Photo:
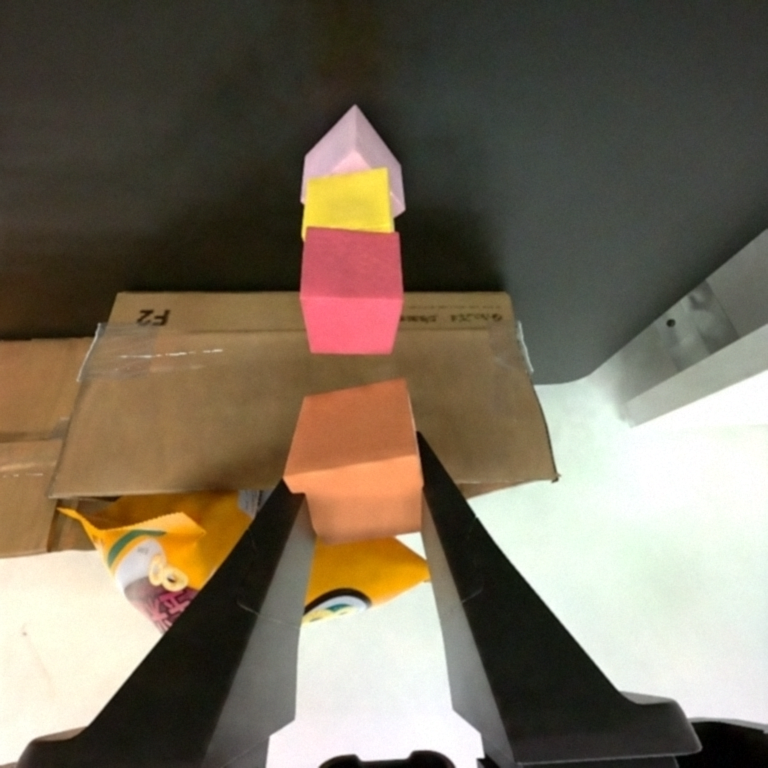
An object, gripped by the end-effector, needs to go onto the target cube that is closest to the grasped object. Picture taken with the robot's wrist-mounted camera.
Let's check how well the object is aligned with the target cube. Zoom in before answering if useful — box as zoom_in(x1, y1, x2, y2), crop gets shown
zoom_in(210, 220, 550, 560)
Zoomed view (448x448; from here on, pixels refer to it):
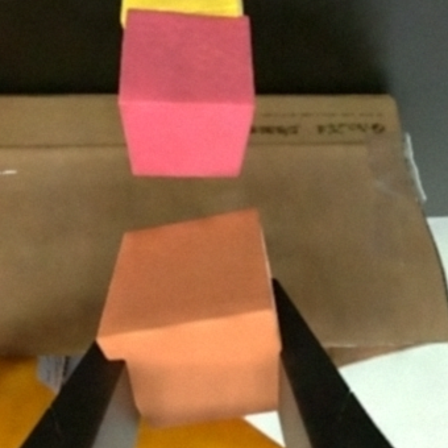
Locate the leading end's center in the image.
(205, 267)
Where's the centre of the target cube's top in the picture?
(187, 145)
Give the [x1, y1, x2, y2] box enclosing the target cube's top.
[117, 101, 257, 178]
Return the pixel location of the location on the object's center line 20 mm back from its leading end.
(204, 323)
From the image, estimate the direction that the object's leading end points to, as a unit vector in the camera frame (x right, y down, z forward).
[-0.04, -0.58, 0.81]
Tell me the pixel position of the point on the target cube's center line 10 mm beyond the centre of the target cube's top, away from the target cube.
(187, 175)
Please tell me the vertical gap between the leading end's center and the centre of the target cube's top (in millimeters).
34 mm
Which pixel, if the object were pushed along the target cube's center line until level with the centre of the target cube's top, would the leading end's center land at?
(203, 163)
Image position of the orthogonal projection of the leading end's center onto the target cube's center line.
(186, 256)
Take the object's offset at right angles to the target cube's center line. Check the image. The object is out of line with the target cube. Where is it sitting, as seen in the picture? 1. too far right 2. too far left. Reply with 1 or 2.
1
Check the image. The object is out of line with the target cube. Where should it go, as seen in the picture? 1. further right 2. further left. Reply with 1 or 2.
2
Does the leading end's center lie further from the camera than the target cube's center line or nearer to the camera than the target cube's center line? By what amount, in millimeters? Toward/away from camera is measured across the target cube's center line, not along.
Further, 9 mm
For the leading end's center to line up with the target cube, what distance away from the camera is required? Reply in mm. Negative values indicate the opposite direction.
-9
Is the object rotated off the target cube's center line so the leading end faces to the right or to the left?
Right
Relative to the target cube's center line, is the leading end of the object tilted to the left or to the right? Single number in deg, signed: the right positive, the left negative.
1.7
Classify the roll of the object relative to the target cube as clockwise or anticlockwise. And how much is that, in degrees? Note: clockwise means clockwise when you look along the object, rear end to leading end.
Anticlockwise, 16.4°
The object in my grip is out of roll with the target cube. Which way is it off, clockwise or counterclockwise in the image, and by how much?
Counterclockwise, by 16.4°.
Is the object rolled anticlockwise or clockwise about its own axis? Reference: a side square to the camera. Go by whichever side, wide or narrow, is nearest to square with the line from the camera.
Anticlockwise
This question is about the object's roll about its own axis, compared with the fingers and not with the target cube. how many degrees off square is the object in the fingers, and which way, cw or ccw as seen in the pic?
9.9° ccw
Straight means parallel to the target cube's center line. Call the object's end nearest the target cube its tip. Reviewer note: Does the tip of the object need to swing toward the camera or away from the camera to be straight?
The tip needs to swing 29.7° toward the camera.
